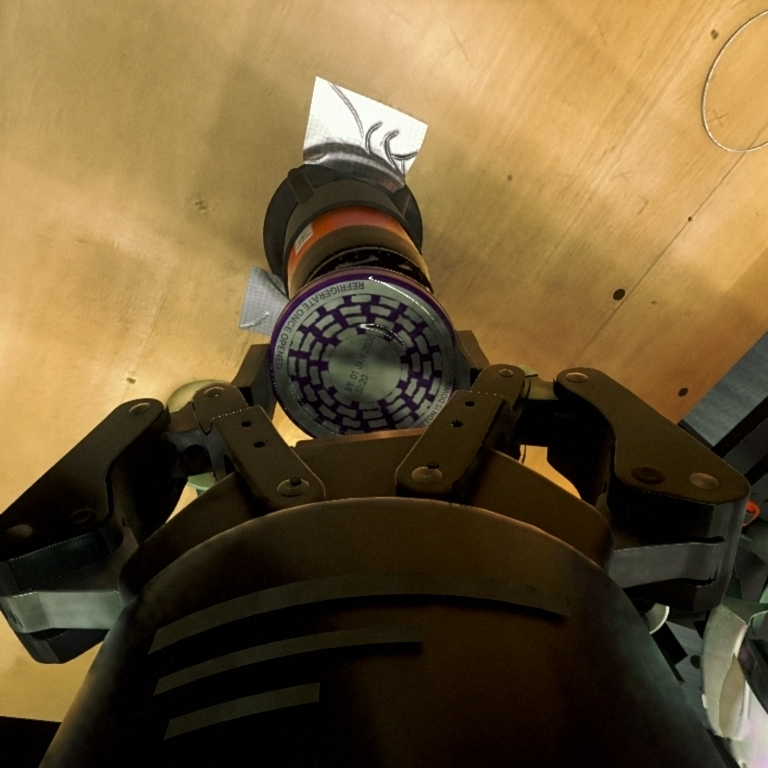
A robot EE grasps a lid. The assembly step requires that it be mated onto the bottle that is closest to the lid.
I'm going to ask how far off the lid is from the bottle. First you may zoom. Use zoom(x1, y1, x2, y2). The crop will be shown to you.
zoom(190, 90, 600, 500)
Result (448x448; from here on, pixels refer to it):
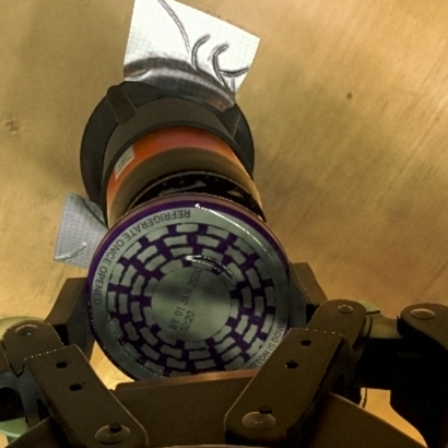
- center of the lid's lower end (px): (190, 296)
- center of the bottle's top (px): (198, 257)
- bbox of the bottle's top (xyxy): [124, 186, 268, 320]
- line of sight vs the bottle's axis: 27°
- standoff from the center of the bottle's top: 49.0 mm
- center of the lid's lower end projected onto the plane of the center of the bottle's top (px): (174, 236)

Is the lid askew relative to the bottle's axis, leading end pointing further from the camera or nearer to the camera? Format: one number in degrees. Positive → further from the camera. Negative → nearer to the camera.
10

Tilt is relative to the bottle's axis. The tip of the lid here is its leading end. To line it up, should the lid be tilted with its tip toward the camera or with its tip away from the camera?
Tilt it 10° with its tip toward the camera.

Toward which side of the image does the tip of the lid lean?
Right

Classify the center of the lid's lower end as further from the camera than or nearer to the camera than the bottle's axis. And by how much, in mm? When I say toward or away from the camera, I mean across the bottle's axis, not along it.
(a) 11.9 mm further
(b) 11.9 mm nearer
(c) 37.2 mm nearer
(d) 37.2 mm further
b

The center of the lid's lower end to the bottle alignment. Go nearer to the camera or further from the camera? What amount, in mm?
further, 11.9 mm
